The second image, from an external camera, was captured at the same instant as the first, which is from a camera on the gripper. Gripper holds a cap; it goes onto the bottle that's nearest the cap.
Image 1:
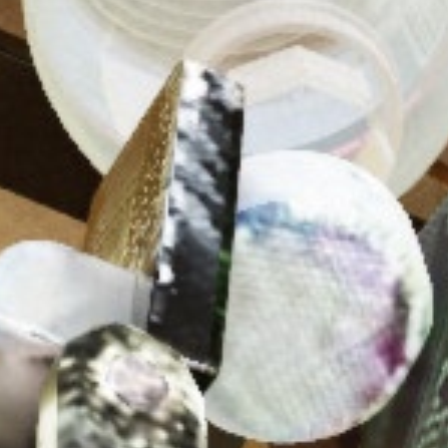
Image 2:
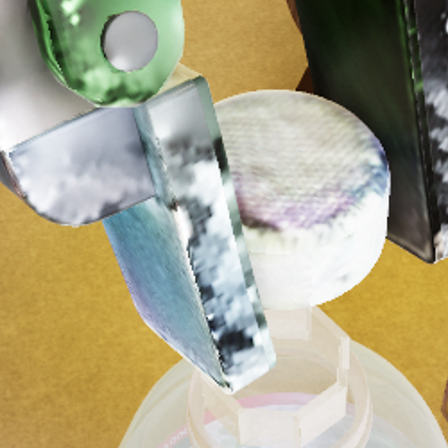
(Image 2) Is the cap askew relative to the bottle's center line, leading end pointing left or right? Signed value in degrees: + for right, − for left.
-1
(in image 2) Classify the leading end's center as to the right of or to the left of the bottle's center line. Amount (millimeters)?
Right, 0.9 mm
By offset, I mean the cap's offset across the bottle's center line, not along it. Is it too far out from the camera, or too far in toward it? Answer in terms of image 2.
Too far out from the camera, 4.2 mm.
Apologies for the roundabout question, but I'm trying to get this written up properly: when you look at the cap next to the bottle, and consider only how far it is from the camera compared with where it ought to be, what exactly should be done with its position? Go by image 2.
Move it closer to the camera
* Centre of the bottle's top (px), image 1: (300, 161)
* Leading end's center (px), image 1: (284, 273)
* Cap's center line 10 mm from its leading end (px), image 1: (295, 324)
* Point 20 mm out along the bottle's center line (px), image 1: (322, 248)
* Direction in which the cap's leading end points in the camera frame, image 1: [-0.11, -0.34, 0.93]
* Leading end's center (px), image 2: (277, 224)
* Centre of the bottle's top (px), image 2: (276, 356)
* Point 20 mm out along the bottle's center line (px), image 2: (271, 265)
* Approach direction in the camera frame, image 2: [-0.01, 0.56, 0.83]
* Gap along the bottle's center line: 22.8 mm
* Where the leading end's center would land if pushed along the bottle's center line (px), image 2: (281, 332)
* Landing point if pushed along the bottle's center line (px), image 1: (262, 171)
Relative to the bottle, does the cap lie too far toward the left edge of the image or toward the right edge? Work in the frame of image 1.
It lies too far toward the left edge.
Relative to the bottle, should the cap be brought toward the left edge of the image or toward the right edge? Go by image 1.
It should be brought toward the right edge.
